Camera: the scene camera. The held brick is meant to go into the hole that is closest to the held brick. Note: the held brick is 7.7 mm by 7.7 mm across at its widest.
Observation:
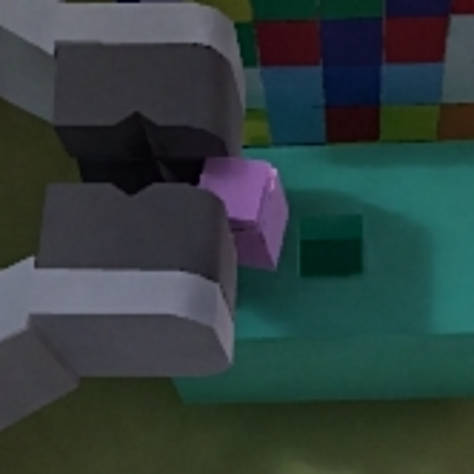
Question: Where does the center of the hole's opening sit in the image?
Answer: (329, 245)
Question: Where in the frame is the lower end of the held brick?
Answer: (250, 236)
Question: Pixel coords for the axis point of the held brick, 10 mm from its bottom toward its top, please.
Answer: (234, 194)
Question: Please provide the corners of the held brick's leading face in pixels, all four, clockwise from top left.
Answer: (225, 201), (289, 210), (275, 271), (211, 262)
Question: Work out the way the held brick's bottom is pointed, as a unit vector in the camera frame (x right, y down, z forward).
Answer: [0.12, 0.25, 0.96]
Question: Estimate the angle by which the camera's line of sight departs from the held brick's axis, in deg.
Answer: 28.0°
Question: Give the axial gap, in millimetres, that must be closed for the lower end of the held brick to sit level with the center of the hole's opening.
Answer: 12.8 mm
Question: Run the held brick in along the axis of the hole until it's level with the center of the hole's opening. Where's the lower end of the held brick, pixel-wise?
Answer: (260, 281)
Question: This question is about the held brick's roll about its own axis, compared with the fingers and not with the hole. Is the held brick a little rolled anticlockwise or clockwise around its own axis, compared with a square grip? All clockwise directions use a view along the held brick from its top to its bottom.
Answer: clockwise
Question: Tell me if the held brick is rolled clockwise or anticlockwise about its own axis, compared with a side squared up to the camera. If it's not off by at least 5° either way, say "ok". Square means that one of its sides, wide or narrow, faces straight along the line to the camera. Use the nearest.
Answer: clockwise
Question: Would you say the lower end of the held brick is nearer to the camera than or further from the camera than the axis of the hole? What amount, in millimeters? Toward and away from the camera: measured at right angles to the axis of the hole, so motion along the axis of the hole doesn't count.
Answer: nearer, 3.6 mm
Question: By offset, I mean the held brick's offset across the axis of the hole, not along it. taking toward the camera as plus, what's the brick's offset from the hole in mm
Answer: +3.6 mm
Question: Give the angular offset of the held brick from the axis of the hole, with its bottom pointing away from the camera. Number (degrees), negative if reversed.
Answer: -0.9
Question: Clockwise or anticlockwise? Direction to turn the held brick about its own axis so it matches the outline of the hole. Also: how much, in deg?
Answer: anticlockwise, 12.1°
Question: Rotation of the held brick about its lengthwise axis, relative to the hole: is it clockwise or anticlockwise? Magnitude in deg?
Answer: clockwise, 12.1°
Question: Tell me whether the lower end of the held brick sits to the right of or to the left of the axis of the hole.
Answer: left
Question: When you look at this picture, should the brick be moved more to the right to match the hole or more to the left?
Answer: right
